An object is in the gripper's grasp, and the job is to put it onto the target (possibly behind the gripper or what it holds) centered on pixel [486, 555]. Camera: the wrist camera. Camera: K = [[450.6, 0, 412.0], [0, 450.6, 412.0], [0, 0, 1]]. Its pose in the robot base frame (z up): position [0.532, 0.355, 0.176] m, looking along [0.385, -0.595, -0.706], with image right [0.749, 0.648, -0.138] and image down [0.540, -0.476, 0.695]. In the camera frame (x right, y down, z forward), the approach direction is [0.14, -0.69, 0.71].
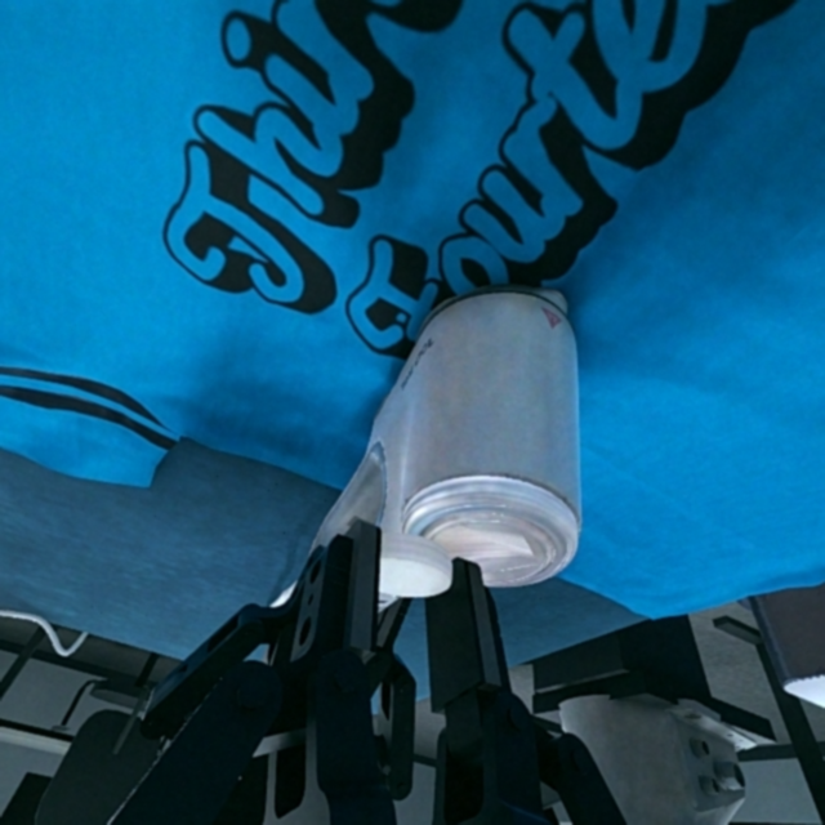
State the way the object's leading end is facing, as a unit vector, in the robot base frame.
[-0.08, 0.04, -1.00]
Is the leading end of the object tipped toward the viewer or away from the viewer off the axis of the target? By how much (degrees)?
4° toward
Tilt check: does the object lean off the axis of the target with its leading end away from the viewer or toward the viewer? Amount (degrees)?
4° toward
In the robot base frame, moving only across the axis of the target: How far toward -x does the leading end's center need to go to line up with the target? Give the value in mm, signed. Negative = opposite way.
-20
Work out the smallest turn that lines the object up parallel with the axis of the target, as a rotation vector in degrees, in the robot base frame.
[-2, -4, 0]
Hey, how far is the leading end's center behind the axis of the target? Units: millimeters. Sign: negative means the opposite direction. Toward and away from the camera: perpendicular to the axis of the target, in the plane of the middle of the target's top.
-2
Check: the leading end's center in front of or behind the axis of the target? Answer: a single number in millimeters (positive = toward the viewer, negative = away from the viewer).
2
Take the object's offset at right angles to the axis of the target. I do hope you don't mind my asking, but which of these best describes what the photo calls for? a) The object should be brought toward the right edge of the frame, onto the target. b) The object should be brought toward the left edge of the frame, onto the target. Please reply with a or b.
a
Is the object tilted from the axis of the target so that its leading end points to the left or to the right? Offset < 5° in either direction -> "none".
none
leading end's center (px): [404, 553]
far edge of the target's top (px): [480, 583]
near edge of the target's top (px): [494, 520]
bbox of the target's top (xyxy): [424, 520, 551, 584]
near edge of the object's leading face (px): [403, 533]
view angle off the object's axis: 66°
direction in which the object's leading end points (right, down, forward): [0.10, -0.75, 0.65]
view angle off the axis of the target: 61°
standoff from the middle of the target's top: 4 mm
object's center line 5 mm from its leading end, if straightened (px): [402, 568]
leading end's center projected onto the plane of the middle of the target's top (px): [406, 542]
